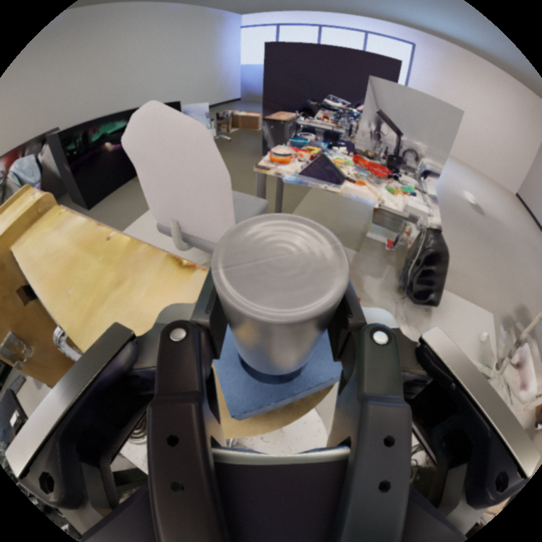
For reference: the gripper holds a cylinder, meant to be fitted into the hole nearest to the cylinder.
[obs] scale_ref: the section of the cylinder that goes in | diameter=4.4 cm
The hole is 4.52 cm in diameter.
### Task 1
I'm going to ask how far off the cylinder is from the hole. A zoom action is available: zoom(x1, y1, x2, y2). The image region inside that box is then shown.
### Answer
zoom(190, 220, 400, 430)
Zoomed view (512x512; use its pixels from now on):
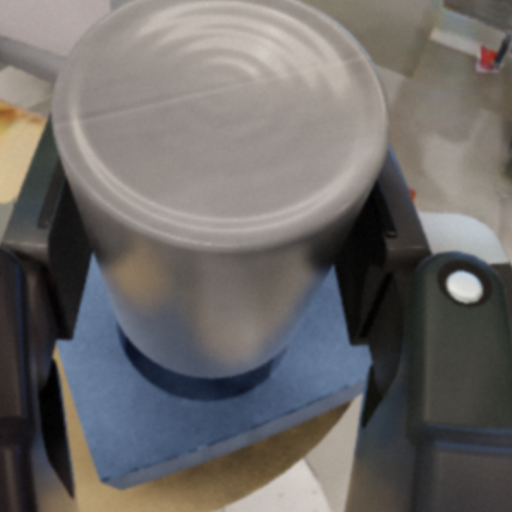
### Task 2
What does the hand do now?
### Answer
It's lined up and straight, so slide it straight in.
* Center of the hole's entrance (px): (204, 313)
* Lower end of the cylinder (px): (209, 281)
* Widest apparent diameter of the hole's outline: 179 px
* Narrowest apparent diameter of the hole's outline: 165 px
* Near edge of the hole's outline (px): (191, 400)
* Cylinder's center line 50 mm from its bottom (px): (222, 147)
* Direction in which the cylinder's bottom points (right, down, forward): [-0.02, 0.61, 0.79]
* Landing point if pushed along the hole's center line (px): (204, 312)
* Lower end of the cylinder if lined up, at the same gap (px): (209, 281)
